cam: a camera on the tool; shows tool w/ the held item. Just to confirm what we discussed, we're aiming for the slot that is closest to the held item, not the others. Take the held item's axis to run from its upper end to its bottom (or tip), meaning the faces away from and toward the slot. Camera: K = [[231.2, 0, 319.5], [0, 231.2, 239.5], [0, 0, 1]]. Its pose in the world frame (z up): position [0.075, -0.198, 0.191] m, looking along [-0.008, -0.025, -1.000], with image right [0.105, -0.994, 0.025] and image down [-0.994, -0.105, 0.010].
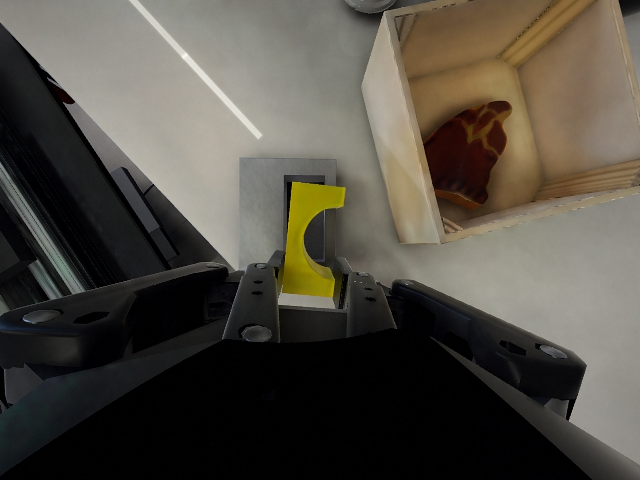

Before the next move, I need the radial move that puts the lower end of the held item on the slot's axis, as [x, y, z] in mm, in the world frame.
[11.9, 7.0, 0.0]

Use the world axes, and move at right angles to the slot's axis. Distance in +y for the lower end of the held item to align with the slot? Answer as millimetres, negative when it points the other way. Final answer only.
7.0

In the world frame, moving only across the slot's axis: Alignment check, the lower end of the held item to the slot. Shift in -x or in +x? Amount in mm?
11.9 mm +x

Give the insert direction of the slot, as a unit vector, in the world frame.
[0.00, 0.00, -1.00]

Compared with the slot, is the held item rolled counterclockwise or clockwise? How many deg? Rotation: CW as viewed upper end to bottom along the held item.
6° clockwise

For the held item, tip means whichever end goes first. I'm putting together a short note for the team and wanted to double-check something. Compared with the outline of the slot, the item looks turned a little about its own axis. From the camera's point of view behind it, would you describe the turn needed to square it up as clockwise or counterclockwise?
Counterclockwise

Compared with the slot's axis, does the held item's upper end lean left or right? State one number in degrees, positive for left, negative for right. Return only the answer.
-1

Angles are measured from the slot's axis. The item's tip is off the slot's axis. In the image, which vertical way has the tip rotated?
Up

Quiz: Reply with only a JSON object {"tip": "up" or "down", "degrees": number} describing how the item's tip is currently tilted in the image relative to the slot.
{"tip": "up", "degrees": 5}

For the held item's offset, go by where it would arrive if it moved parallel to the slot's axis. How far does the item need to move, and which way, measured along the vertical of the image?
12.6 mm toward the top

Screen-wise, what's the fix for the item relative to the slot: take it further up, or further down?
Take it further up on the screen.
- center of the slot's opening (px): [304, 218]
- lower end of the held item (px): [312, 236]
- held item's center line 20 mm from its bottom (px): [312, 239]
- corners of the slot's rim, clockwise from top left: [283, 174], [325, 175], [324, 262], [283, 261]
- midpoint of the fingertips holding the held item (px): [308, 269]
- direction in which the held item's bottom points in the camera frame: [-0.05, -0.10, 0.99]
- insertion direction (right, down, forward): [-0.02, -0.01, 1.00]
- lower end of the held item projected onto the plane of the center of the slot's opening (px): [312, 236]
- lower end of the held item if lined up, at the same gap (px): [303, 217]
